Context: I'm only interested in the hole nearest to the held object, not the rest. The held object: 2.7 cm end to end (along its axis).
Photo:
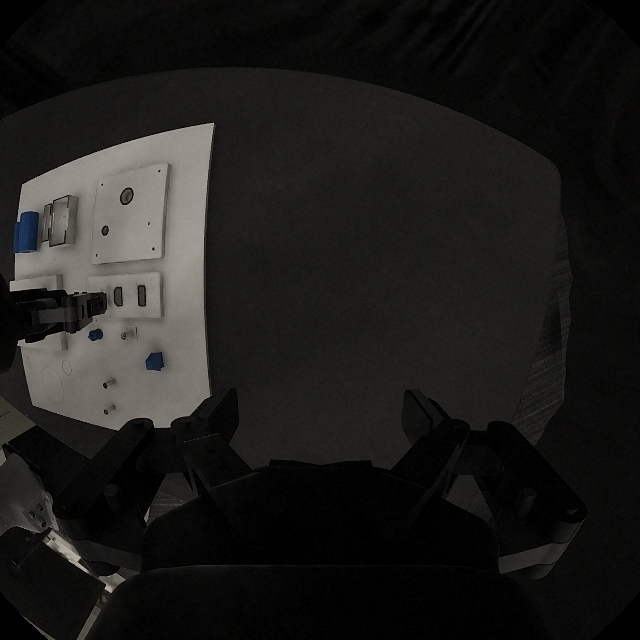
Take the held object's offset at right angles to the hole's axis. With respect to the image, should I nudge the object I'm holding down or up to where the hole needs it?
up

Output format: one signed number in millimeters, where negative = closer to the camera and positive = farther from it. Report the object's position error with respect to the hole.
-4.8

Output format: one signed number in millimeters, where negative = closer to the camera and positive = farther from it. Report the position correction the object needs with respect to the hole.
4.8

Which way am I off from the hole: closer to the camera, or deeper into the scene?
Closer to the camera.
